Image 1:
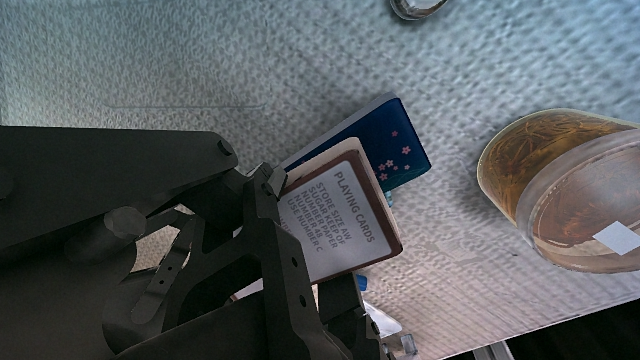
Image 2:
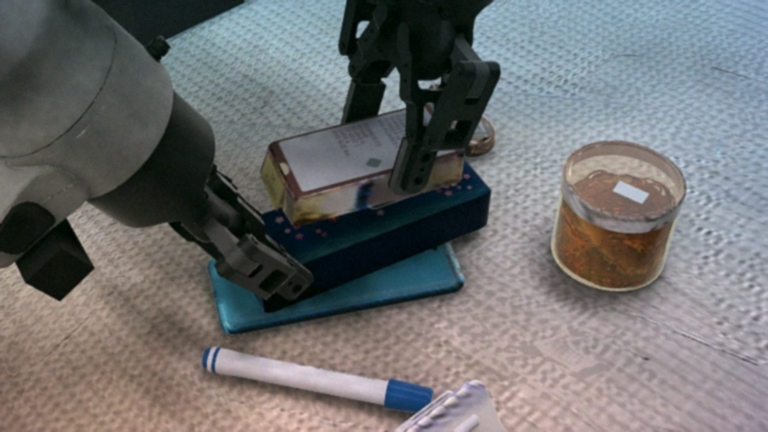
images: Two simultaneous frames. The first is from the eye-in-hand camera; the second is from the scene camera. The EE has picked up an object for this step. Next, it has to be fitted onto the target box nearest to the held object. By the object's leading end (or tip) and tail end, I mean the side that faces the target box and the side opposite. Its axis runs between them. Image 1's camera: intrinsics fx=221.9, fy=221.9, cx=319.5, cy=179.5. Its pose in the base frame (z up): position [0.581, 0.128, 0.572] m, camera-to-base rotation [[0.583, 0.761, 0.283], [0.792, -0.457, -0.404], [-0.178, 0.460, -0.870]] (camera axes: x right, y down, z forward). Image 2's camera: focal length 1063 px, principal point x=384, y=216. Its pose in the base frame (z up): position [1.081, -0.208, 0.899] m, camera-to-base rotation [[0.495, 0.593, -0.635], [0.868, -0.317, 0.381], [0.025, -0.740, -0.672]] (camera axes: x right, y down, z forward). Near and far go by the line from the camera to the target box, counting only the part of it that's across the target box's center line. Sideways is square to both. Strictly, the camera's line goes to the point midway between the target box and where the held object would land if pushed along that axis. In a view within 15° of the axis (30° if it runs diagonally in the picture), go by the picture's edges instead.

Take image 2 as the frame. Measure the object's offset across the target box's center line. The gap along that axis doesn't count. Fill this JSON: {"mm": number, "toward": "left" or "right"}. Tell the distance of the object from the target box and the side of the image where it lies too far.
{"mm": 1, "toward": "left"}
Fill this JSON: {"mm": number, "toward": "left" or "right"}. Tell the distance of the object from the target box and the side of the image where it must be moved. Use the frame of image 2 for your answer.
{"mm": 1, "toward": "right"}
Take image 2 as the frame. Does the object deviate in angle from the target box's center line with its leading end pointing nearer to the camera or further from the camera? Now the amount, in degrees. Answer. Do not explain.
3.3° nearer
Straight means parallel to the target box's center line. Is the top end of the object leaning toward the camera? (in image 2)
No
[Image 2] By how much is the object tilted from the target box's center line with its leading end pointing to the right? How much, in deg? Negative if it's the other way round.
-1.7
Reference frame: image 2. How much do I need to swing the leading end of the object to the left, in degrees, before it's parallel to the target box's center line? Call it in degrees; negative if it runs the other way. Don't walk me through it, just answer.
-1.7
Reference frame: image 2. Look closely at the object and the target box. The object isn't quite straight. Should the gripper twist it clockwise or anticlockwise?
anticlockwise
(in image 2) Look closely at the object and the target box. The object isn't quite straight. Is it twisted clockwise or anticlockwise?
clockwise
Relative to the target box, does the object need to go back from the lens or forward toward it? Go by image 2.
Back from the lens, 2 mm.
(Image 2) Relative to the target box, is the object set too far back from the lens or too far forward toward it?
Too far forward toward the lens, 2 mm.
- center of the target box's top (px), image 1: x=305, y=197
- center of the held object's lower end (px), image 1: x=294, y=222
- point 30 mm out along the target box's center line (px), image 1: x=294, y=222
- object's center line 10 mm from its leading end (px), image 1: x=290, y=232
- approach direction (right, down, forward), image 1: [0.18, -0.46, 0.87]
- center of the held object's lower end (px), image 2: x=363, y=176
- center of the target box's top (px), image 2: x=365, y=206
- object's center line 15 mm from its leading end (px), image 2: x=364, y=157
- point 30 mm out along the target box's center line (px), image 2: x=365, y=171
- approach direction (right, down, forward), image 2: [-0.03, 0.74, 0.67]
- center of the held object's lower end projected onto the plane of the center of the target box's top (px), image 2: x=363, y=208
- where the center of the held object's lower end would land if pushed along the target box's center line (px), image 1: x=304, y=199
